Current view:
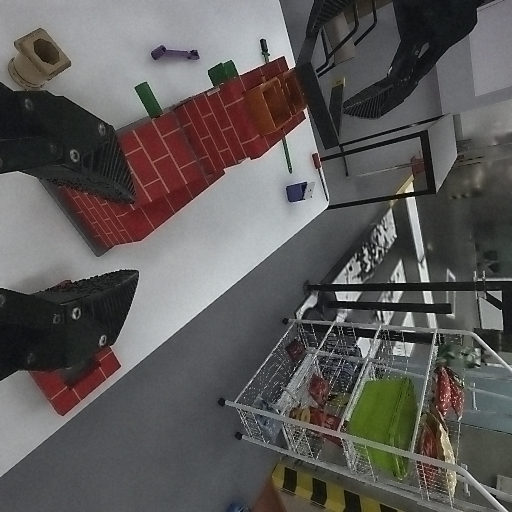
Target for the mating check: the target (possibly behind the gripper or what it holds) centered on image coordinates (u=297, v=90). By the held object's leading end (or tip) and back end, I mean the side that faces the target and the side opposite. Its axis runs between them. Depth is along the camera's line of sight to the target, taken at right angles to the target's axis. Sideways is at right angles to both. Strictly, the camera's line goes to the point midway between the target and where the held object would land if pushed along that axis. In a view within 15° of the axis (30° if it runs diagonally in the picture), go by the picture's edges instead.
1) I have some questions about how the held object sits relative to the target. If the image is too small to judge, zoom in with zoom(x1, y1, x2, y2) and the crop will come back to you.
zoom(220, 0, 430, 210)
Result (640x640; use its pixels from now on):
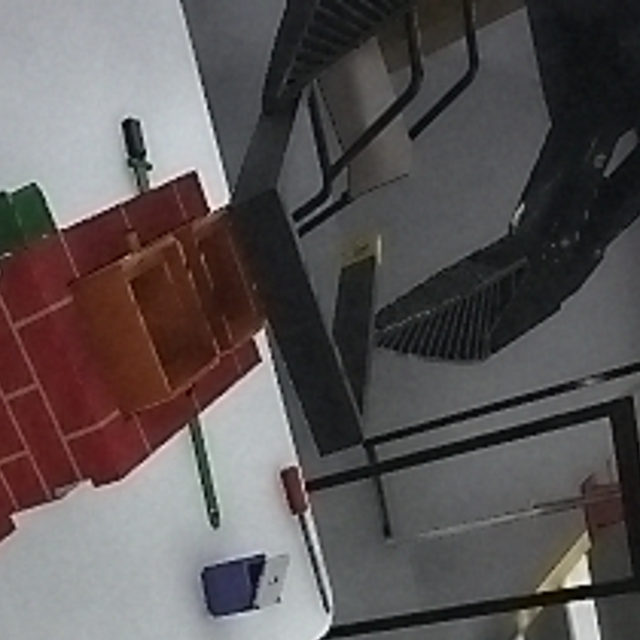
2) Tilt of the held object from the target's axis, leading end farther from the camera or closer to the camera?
closer
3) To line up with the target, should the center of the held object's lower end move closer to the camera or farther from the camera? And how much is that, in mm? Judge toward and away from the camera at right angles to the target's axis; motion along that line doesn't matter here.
Hard to tell from this view: somewhere between 6.0 mm closer and 5.0 mm farther. I'd look again from closer, or from another side.
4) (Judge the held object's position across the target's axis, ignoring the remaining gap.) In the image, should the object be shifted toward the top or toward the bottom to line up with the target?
Toward the bottom
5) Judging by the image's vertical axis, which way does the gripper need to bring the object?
Down
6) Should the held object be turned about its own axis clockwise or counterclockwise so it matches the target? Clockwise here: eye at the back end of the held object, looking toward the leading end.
clockwise
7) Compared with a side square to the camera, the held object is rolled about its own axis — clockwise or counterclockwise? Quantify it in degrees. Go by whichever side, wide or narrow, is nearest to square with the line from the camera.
counterclockwise, 17.3 deg
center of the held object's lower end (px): (299, 237)
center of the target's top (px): (236, 274)
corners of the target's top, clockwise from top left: (188, 224), (238, 197), (278, 318), (234, 353)
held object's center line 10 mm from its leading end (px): (328, 225)
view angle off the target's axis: 64.5 deg
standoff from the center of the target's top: 25.7 mm
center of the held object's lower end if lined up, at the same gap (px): (302, 245)
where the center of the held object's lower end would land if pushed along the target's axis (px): (233, 267)
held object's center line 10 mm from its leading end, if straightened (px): (327, 225)
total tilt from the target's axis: 11.4 deg
